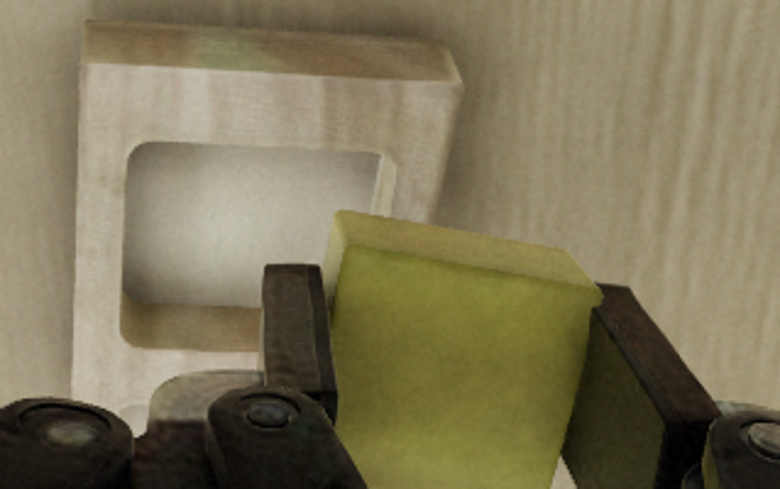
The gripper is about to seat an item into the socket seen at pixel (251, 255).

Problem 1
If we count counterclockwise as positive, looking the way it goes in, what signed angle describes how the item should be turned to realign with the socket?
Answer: 6°
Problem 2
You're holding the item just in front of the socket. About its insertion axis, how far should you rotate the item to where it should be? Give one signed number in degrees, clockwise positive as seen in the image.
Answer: -6°
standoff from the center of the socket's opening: 27.6 mm
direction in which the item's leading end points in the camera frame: [0.02, -0.25, 0.97]
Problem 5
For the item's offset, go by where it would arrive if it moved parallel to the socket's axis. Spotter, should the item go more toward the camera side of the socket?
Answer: No
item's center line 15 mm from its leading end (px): [444, 380]
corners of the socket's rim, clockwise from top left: [128, 139], [402, 154], [361, 358], [114, 347]
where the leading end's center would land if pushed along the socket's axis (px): [392, 218]
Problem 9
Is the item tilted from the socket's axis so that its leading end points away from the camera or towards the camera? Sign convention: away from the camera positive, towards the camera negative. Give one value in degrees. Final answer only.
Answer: 19
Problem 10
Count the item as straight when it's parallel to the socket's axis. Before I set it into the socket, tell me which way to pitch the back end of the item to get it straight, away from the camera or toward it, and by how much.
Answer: Away from the camera by 19°
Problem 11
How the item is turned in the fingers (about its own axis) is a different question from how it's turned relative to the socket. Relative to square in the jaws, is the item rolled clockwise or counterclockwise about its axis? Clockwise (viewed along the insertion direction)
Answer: clockwise
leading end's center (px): [426, 335]
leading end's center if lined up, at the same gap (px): [266, 376]
